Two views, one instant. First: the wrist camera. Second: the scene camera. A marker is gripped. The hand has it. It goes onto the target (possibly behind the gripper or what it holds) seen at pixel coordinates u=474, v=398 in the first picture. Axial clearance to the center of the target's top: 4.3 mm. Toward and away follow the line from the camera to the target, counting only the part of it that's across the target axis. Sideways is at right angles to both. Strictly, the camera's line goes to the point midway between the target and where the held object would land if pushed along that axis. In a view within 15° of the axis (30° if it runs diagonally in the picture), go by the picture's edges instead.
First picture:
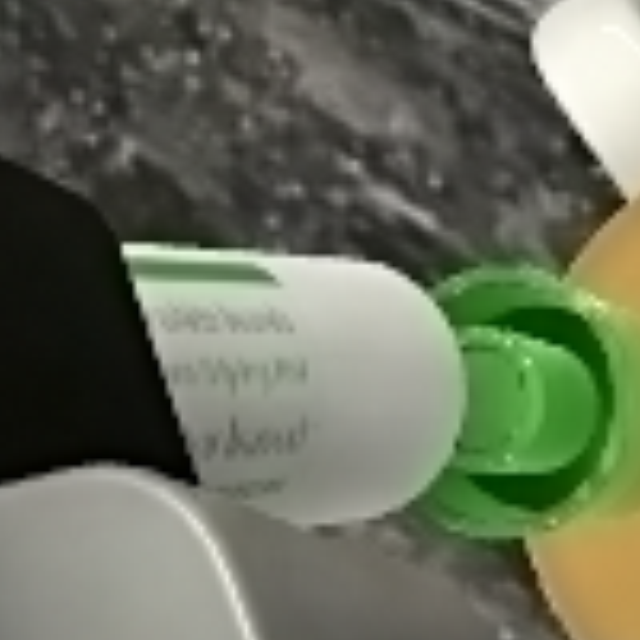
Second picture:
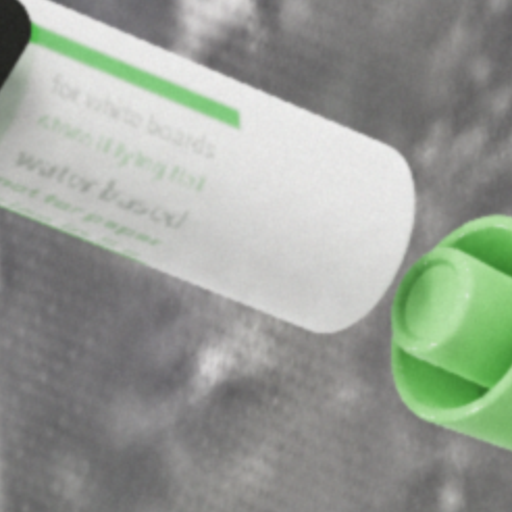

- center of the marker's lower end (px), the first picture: [352, 389]
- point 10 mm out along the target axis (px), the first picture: [421, 392]
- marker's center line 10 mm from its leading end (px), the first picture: [276, 393]
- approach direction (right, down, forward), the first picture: [0.39, 0.00, 0.92]
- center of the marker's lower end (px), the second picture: [356, 241]
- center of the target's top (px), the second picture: [428, 299]
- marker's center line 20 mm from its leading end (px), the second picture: [168, 164]
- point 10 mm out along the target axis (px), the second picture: [344, 260]
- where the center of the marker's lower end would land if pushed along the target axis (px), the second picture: [392, 258]
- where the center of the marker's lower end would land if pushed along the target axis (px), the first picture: [377, 392]

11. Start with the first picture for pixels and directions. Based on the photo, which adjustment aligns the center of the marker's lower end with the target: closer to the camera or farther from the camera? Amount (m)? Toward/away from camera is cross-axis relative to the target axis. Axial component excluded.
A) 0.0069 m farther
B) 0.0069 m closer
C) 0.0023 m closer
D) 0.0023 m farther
B

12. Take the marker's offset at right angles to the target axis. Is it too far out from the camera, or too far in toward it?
Too far out from the camera, 6.9 mm.

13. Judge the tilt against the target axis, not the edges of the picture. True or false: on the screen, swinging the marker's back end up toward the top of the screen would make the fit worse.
False

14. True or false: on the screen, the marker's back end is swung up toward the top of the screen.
False

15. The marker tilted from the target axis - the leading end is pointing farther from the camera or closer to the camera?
closer

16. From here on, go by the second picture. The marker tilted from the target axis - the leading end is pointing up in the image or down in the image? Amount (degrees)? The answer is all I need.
2° up

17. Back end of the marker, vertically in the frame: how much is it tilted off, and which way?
2°, down
